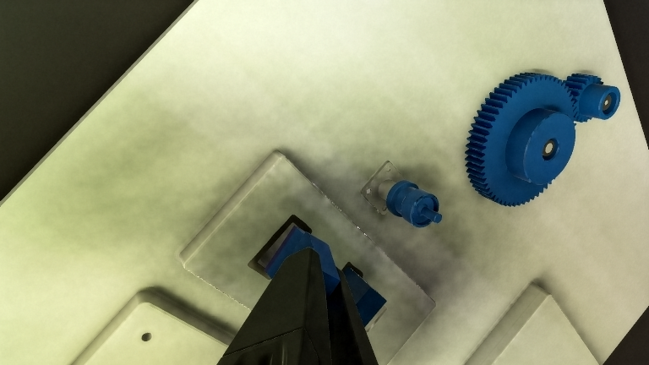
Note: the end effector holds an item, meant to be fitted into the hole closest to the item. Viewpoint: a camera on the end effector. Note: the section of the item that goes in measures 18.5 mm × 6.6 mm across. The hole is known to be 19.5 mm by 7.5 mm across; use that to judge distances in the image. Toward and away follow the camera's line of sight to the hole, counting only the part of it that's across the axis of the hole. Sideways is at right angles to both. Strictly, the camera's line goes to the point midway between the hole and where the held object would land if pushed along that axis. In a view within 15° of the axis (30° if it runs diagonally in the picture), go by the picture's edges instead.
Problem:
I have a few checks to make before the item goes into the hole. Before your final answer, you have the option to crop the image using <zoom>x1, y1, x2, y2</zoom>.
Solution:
<zoom>220, 180, 340, 300</zoom>
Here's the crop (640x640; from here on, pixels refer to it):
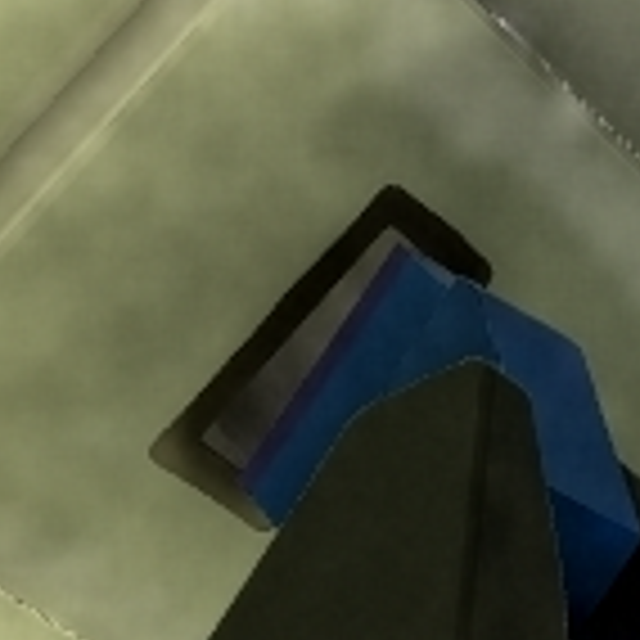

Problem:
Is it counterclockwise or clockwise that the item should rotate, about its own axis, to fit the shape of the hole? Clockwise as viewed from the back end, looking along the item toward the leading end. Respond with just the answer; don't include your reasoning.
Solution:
clockwise

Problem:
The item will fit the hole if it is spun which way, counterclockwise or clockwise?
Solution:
clockwise

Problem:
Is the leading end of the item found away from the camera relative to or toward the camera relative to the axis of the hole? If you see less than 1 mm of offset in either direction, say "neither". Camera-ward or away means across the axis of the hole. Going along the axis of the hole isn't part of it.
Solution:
toward

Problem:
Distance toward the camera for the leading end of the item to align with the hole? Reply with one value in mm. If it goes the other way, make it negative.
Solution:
-2.6

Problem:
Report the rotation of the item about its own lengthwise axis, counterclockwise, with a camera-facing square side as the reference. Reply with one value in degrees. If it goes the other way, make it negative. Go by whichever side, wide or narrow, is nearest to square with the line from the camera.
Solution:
15
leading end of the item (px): (354, 379)
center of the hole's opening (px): (328, 359)
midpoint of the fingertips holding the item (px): (482, 437)
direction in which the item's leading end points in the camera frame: [-0.48, -0.32, 0.82]
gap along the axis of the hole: 7.2 mm
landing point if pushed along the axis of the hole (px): (311, 332)
